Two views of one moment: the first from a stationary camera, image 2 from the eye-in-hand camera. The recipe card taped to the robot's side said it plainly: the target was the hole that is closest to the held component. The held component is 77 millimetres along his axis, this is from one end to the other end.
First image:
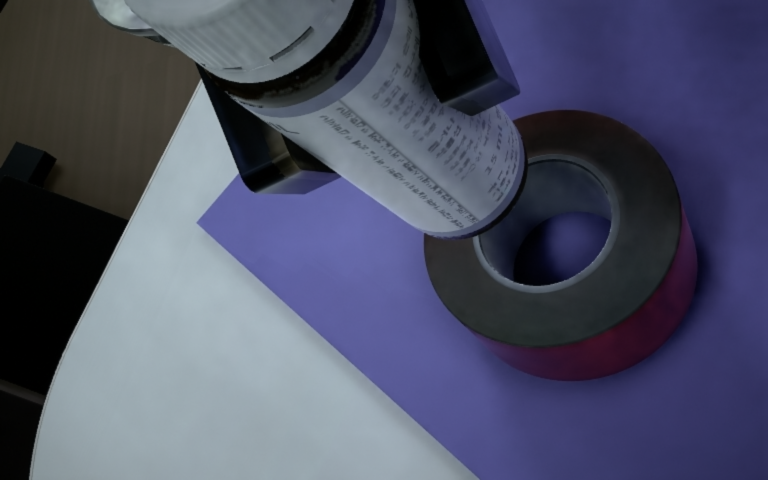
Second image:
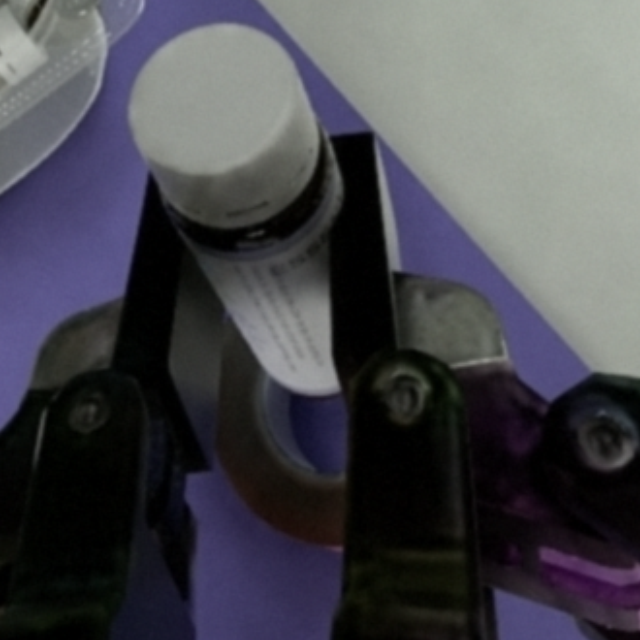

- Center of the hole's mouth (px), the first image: [542, 221]
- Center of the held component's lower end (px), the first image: [461, 174]
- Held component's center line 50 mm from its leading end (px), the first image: [325, 43]
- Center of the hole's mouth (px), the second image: [326, 396]
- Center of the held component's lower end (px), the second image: [320, 330]
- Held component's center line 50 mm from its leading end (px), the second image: [258, 197]
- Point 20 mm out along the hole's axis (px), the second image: [305, 379]
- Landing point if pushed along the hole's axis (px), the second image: [354, 366]
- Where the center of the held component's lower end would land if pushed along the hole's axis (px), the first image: [519, 254]
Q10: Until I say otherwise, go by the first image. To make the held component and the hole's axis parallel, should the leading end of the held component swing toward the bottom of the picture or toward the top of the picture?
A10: Down
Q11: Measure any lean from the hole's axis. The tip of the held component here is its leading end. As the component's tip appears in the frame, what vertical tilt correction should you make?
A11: Tip tilted down
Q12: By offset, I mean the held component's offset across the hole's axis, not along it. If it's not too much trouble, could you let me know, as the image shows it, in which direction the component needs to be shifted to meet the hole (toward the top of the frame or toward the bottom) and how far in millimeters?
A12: Toward the top of the frame, 6.3 mm
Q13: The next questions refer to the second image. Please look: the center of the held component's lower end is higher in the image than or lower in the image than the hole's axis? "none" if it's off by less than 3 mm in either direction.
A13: Higher
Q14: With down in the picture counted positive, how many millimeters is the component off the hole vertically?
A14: -5.1 mm
